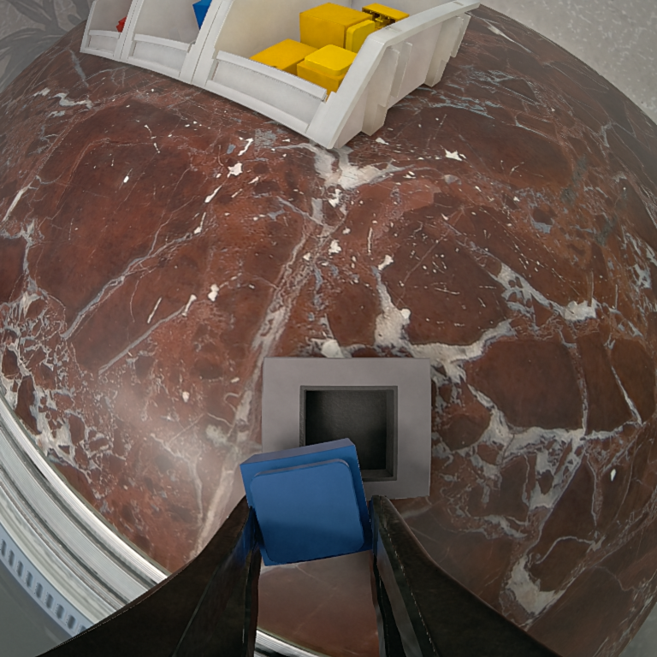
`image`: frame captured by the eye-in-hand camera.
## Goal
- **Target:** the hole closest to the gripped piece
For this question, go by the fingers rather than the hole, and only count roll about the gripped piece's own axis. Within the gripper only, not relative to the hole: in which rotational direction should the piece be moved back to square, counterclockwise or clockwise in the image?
Clockwise
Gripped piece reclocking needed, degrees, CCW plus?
-12°
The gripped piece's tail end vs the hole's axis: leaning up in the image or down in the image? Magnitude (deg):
1° up
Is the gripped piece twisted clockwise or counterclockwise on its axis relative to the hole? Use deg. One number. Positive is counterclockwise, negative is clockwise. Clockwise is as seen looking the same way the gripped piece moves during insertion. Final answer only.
12
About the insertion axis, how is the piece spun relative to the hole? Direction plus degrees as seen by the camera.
CCW 12°
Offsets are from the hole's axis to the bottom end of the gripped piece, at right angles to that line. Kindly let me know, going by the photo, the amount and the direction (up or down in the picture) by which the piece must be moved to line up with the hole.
Up, 18 mm
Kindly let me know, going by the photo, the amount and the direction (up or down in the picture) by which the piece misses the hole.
Down, 18 mm
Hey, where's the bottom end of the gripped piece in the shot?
(309, 492)
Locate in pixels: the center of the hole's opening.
(349, 434)
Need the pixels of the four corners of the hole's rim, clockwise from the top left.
(303, 389), (393, 389), (393, 477), (303, 478)
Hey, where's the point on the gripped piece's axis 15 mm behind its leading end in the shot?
(308, 506)
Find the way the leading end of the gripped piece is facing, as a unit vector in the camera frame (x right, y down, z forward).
[-0.03, 0.24, 0.97]
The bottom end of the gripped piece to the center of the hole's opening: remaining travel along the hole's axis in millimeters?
Unclear when looking along the axis: about 5 to 18 mm. A look from the side would help.
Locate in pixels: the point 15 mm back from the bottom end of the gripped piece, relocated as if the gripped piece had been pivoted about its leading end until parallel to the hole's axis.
(308, 507)
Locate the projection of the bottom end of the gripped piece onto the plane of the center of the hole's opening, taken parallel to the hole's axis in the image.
(311, 483)
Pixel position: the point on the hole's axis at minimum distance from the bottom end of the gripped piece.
(352, 439)
